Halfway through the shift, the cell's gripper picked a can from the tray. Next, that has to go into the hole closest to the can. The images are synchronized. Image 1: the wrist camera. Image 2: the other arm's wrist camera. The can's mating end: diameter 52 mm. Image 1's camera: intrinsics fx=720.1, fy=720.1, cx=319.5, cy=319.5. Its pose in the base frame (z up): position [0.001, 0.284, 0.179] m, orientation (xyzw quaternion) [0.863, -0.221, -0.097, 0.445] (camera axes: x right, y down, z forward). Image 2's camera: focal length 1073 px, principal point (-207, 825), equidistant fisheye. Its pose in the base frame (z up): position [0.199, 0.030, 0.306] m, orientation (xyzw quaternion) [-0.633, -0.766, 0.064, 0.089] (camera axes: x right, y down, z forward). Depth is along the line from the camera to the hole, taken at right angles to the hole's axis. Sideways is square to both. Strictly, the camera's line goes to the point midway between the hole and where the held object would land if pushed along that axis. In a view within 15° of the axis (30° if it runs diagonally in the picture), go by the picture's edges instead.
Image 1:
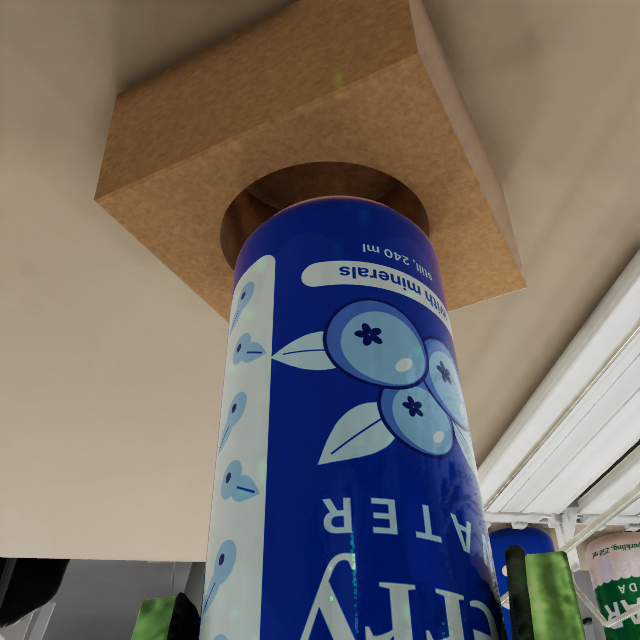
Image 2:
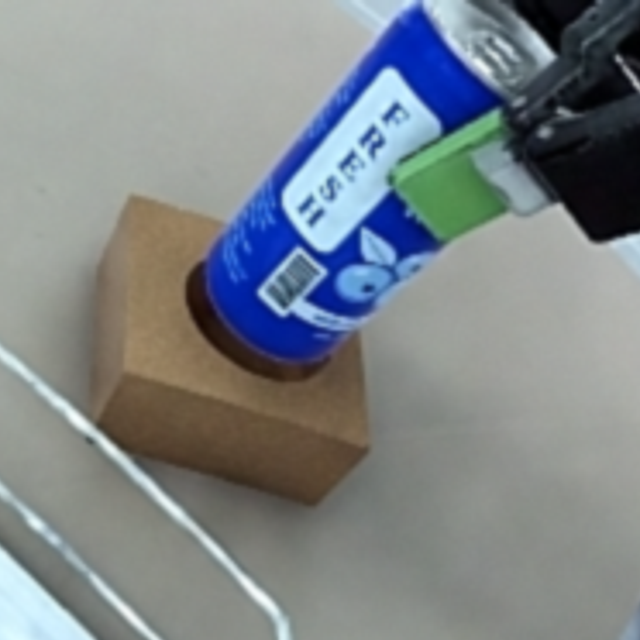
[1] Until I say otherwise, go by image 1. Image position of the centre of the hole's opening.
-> (324, 241)
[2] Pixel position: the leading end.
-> (336, 265)
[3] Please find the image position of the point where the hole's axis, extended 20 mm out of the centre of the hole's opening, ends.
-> (327, 301)
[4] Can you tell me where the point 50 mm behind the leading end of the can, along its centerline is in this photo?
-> (342, 428)
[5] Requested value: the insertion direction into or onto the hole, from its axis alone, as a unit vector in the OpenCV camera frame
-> [-0.03, -0.81, 0.59]
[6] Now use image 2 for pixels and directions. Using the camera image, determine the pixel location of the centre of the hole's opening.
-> (259, 315)
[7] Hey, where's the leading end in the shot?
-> (266, 304)
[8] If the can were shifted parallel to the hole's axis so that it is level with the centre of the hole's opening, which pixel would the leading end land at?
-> (256, 319)
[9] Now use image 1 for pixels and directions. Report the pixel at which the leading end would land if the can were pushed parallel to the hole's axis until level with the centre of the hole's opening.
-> (334, 241)
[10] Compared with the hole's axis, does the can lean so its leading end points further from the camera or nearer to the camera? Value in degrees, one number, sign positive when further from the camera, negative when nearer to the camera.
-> 6
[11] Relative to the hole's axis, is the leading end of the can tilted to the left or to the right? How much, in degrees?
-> right, 1°
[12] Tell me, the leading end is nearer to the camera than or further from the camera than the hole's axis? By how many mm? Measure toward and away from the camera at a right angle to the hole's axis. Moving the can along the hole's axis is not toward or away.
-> 0 mm
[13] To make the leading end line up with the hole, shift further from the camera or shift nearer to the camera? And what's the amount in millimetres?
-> 0 mm
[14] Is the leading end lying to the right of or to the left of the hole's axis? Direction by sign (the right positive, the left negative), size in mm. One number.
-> 3
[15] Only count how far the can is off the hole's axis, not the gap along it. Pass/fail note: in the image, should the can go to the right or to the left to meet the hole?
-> To the left
